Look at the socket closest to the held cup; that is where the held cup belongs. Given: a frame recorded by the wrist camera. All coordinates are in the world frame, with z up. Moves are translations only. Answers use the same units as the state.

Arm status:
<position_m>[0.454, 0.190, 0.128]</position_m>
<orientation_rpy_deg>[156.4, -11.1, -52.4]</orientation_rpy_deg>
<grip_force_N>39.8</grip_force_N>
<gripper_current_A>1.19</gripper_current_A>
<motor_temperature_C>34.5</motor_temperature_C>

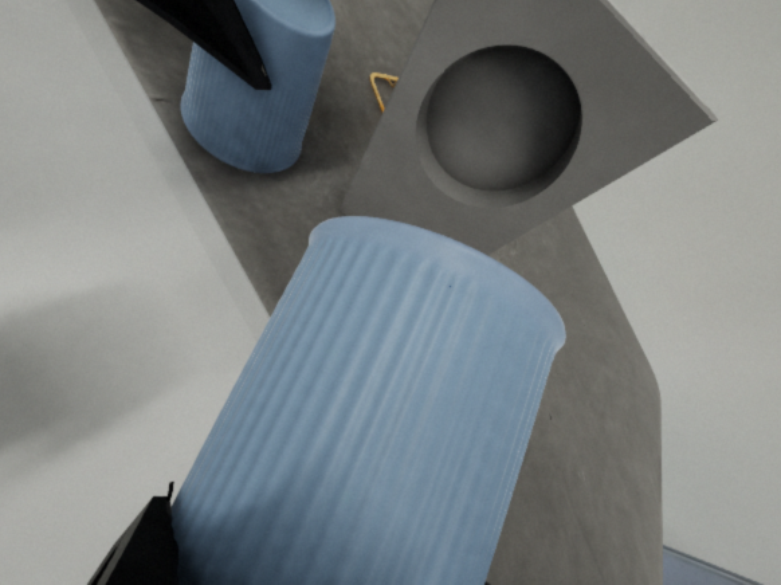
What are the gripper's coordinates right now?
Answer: [0.454, 0.190, 0.128]

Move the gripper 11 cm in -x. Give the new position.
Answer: [0.344, 0.190, 0.128]
